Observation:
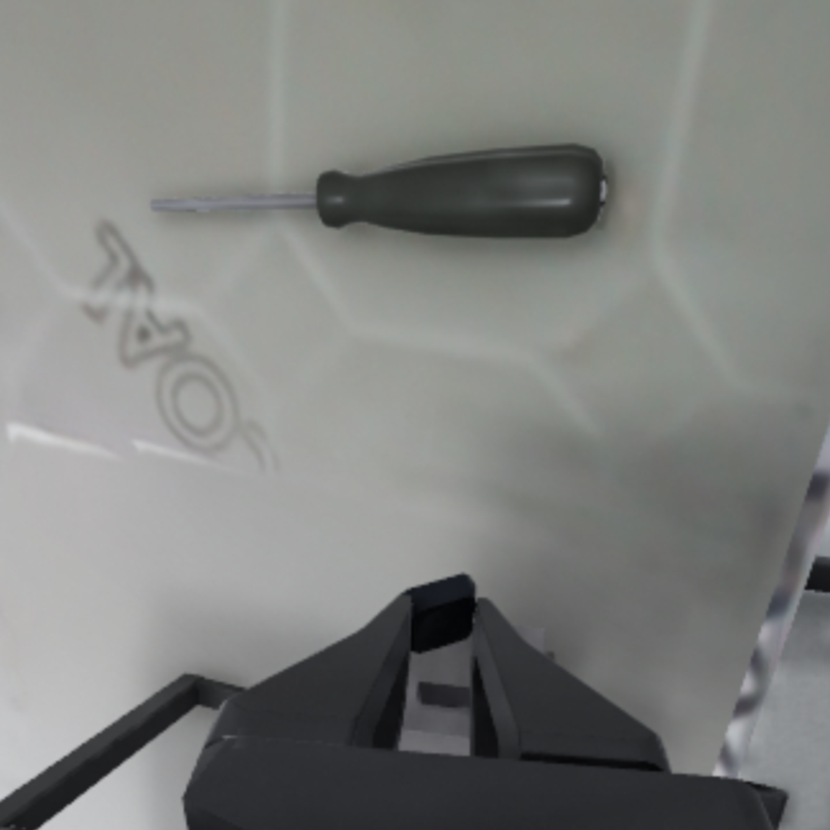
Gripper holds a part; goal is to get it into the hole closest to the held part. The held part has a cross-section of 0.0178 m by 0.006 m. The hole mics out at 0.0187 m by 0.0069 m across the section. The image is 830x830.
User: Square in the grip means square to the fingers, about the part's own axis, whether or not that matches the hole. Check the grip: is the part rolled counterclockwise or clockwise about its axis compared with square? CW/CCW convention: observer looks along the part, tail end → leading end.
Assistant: counterclockwise
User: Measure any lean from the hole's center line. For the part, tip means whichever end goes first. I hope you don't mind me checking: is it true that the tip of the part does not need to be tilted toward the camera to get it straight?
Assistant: Yes
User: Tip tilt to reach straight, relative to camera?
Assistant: 3.8° away from the camera.
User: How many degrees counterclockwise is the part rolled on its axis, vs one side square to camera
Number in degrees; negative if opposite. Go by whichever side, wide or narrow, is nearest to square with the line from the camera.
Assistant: 26.1
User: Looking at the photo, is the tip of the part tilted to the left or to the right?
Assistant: To the left.
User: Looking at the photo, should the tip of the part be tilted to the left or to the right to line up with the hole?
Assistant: To the right.
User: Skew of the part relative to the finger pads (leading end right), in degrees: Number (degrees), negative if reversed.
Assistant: 0.2
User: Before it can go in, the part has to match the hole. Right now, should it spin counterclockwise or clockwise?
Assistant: clockwise
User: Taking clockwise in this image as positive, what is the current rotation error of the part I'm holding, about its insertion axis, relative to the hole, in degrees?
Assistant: -32.5°
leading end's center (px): (437, 641)
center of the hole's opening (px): (449, 696)
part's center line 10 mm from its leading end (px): (439, 614)
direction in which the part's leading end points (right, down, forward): [-0.01, 0.66, 0.75]
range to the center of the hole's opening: 19.8 cm
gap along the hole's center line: 26.9 mm
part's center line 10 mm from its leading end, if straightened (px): (435, 617)
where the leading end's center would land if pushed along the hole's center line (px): (442, 696)
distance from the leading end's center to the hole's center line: 1.8 mm
